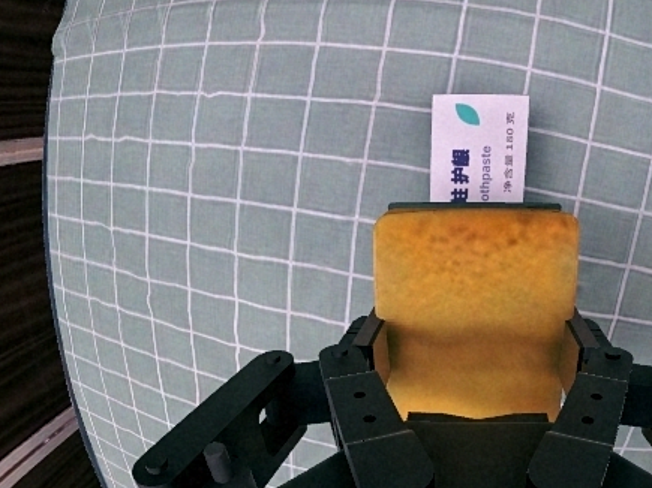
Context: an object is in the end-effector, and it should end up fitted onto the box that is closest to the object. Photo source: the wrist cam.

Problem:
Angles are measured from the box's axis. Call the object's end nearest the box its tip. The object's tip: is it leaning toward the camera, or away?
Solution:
toward
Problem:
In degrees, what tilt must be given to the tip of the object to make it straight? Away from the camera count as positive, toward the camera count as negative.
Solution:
+3°
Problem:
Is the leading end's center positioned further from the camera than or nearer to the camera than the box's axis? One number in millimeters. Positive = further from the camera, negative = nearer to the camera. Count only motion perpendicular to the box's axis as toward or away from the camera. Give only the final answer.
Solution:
-10.5
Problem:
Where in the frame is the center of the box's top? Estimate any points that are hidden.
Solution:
[473, 293]
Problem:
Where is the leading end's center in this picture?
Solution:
[474, 320]
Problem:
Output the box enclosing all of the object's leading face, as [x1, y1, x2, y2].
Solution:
[387, 202, 560, 414]
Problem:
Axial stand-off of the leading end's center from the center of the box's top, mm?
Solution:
Unclear from this far: about 55 to 80 mm. A closer look would help.
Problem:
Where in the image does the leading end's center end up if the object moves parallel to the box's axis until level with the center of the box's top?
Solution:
[474, 275]
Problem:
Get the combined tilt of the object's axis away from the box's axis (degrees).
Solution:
3°
